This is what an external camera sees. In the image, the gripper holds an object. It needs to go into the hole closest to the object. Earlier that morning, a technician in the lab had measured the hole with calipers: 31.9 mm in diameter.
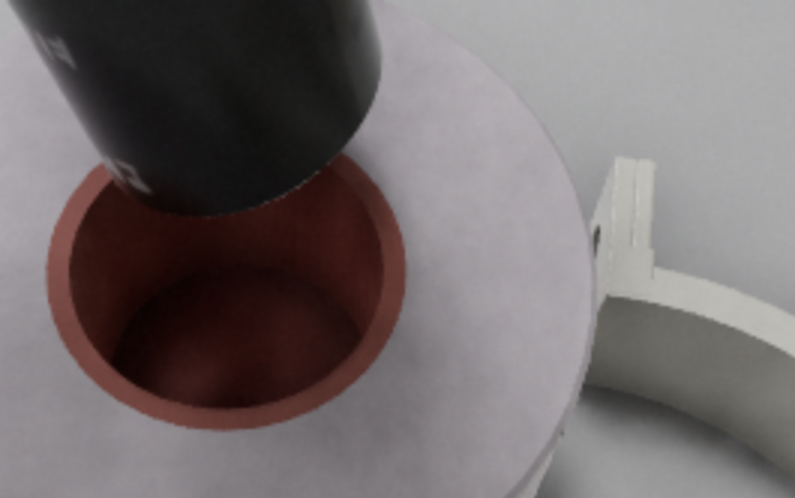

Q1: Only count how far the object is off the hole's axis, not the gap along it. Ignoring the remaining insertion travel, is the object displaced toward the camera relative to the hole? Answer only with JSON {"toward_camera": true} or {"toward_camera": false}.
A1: {"toward_camera": false}
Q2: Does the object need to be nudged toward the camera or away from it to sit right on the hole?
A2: Toward it
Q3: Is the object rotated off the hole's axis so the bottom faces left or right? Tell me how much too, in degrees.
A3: Right, 15.6 degrees
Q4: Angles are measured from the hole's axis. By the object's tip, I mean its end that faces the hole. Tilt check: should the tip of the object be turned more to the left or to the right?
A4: left
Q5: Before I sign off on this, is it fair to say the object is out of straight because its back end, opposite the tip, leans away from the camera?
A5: Yes
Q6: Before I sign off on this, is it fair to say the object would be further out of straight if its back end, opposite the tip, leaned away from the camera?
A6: Yes
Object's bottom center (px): (241, 104)
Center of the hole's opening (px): (226, 267)
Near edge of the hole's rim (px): (241, 408)
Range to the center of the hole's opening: 11.8 cm
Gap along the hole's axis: 10.9 mm
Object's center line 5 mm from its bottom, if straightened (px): (237, 59)
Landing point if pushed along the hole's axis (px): (248, 187)
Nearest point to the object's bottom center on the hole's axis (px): (216, 190)
